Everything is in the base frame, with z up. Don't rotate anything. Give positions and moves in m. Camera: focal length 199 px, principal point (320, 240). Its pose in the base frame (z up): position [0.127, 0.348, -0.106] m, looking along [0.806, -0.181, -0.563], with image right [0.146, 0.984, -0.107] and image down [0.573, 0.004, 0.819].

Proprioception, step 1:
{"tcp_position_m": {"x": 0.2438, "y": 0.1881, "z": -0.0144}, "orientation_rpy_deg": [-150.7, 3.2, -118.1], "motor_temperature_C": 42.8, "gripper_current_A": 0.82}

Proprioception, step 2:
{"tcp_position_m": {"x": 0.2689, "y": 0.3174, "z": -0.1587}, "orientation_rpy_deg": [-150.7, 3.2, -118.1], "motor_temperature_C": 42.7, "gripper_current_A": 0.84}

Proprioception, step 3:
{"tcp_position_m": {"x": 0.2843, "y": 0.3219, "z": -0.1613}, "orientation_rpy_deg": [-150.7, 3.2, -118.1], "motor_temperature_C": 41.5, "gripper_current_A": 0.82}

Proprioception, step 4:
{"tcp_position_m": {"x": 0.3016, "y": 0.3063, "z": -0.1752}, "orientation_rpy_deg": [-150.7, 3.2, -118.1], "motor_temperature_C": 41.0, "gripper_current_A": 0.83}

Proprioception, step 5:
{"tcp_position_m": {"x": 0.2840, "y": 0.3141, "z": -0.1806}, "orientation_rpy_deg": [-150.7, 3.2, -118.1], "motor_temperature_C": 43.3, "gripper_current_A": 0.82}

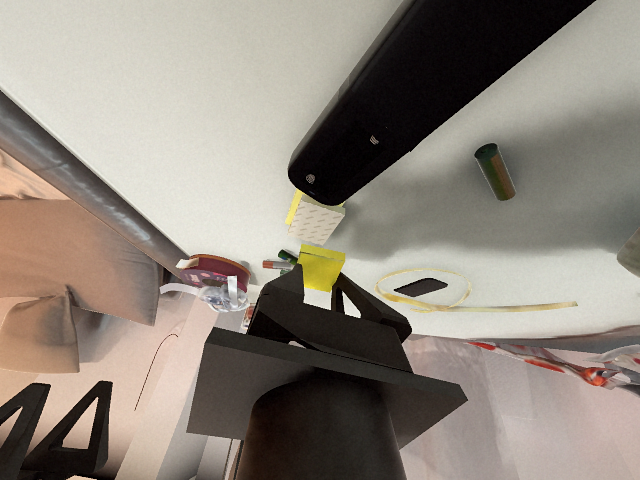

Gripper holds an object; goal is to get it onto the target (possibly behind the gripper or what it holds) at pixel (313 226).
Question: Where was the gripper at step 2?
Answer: {"x": 0.2689, "y": 0.3174, "z": -0.1587}

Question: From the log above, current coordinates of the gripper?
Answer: {"x": 0.2840, "y": 0.3141, "z": -0.1806}
